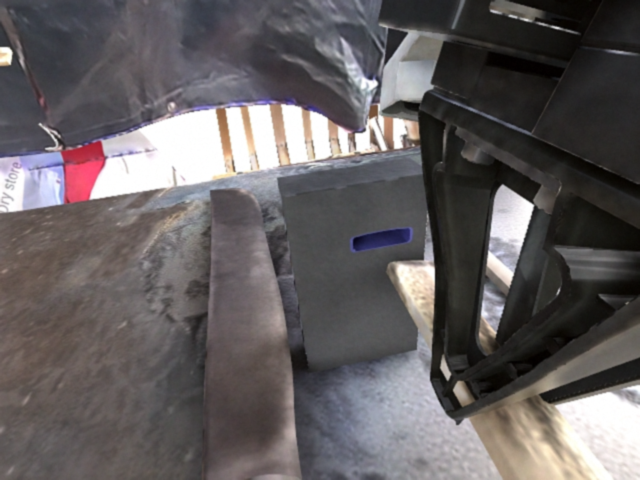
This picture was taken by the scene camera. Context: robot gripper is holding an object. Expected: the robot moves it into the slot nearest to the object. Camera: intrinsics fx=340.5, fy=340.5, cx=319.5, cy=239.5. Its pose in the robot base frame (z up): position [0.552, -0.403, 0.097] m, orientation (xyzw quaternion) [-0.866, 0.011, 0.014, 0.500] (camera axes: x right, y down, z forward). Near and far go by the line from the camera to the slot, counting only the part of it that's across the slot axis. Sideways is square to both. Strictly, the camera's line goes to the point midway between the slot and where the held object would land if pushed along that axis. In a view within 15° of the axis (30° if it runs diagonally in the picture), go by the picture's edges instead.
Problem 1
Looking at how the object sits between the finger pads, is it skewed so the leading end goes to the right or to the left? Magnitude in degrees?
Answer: left, 0.1°

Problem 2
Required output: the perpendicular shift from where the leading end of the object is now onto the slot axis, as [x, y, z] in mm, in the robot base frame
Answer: [-11.7, -2.1, 11.5]

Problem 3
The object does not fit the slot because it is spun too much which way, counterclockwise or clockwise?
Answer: clockwise

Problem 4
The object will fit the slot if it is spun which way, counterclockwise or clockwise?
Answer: counterclockwise

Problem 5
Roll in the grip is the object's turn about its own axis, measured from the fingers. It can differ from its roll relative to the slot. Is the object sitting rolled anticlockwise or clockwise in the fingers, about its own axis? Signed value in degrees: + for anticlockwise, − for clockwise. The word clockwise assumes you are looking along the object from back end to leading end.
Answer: 3.4

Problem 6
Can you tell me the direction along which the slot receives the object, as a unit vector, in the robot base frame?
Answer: [-0.18, 0.98, 0.00]

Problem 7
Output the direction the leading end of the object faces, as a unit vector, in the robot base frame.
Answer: [-0.17, 0.98, 0.05]

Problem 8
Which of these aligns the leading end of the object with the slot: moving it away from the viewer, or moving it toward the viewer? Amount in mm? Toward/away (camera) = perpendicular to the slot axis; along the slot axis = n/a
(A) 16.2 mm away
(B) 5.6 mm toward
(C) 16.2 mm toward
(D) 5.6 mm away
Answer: C

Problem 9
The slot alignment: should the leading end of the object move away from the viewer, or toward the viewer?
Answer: toward

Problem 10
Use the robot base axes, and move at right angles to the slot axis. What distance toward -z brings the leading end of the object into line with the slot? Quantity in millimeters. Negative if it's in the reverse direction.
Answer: -11.5

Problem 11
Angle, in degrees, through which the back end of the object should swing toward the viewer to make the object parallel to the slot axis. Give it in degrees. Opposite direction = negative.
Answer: 2.4

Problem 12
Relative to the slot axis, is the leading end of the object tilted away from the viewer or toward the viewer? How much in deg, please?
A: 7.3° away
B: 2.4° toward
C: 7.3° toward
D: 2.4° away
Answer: B

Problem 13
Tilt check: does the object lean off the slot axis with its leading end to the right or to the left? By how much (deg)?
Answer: right, 1.8°

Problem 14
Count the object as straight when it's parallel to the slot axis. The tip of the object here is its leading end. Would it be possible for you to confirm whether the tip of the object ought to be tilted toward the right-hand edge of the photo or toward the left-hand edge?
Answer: It ought to be tilted toward the left-hand edge.
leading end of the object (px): (413, 266)
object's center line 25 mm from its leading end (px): (443, 311)
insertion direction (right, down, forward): [-0.18, -0.49, 0.85]
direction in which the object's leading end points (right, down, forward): [-0.18, -0.53, 0.83]
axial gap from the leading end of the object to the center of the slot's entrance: 4.9 mm
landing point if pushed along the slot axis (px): (408, 260)
